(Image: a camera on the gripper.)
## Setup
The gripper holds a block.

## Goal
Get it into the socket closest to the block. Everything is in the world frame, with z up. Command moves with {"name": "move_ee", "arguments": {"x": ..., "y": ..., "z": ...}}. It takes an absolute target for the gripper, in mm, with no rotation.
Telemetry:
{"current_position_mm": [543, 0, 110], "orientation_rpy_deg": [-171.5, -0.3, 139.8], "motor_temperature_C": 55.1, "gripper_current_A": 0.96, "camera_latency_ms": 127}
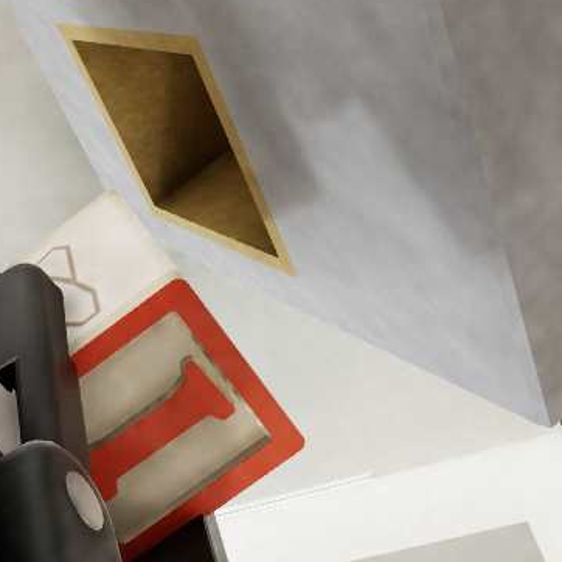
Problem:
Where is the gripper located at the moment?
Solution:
[543, 0, 110]
